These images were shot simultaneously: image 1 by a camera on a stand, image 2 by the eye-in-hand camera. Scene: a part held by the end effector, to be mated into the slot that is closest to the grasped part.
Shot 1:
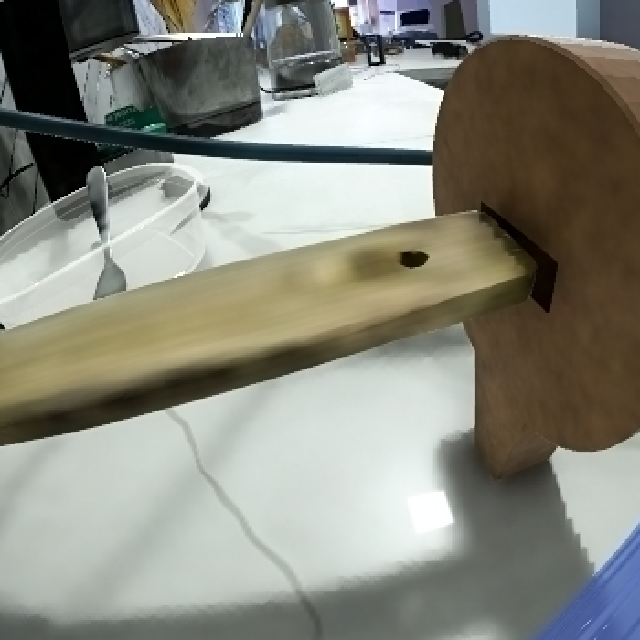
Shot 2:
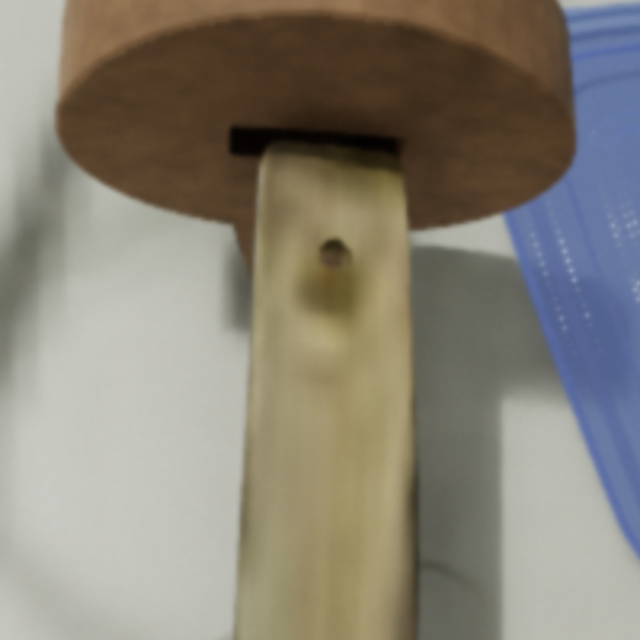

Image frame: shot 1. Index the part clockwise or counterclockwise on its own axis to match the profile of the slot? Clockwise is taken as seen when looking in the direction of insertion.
Counterclockwise
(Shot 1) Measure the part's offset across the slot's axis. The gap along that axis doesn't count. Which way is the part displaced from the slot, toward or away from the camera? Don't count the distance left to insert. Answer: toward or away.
toward
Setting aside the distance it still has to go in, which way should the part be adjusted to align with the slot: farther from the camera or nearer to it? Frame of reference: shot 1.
Farther
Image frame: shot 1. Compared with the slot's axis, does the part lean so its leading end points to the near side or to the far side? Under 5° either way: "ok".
ok
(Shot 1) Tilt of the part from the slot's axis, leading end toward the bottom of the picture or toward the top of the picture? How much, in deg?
1° down
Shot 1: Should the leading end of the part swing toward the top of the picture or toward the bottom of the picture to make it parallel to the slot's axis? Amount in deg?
1° up
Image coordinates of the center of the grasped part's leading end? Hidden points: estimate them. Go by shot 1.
(511, 250)
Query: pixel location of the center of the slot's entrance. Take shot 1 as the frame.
(512, 252)
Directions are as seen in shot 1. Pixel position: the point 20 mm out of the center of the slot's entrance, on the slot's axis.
(416, 276)
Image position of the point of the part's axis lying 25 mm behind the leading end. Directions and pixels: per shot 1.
(380, 278)
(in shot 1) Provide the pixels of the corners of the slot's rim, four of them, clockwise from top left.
(480, 200), (558, 262), (548, 315), (479, 245)
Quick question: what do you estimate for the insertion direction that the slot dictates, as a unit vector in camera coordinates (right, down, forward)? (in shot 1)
[0.96, -0.25, 0.14]
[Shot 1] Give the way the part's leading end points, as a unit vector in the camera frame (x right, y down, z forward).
[0.96, -0.23, 0.13]
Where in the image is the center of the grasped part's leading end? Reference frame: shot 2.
(332, 151)
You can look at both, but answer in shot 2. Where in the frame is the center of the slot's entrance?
(315, 145)
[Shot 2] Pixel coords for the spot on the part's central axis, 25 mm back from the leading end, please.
(327, 293)
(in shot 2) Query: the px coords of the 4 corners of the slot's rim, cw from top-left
(229, 125), (407, 138), (397, 166), (228, 155)
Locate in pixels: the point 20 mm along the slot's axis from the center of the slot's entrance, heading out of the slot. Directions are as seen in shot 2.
(314, 256)
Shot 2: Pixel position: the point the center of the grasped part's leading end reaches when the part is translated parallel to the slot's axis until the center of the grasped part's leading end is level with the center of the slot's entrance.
(332, 140)
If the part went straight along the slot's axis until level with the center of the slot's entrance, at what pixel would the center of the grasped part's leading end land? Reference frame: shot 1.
(520, 247)
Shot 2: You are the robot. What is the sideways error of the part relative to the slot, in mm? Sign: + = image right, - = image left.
+2.5 mm
